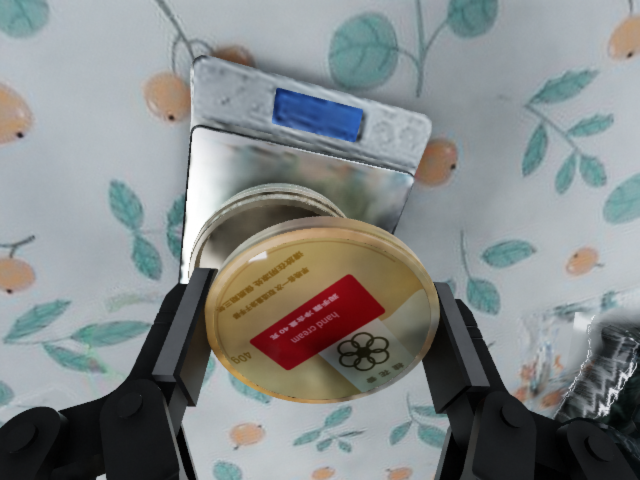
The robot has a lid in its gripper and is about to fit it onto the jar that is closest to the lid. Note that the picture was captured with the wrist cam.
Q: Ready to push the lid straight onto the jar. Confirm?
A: Not yet. Tilt the lid's tail end 4.5 deg right and 3.5 deg toward the camera, pivoting on its leading end. Move the lid 14.7 mm left. Then guide it straight on.
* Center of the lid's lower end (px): (322, 316)
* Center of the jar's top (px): (279, 283)
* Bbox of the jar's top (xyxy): [187, 198, 365, 350]
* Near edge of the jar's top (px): (271, 197)
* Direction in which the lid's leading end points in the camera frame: [-0.03, -0.47, 0.88]
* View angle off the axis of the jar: 32.7 deg
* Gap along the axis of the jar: 23.4 mm
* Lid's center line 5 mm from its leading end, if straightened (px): (323, 326)
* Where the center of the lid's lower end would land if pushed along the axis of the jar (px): (315, 279)
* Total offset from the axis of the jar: 14.7 mm
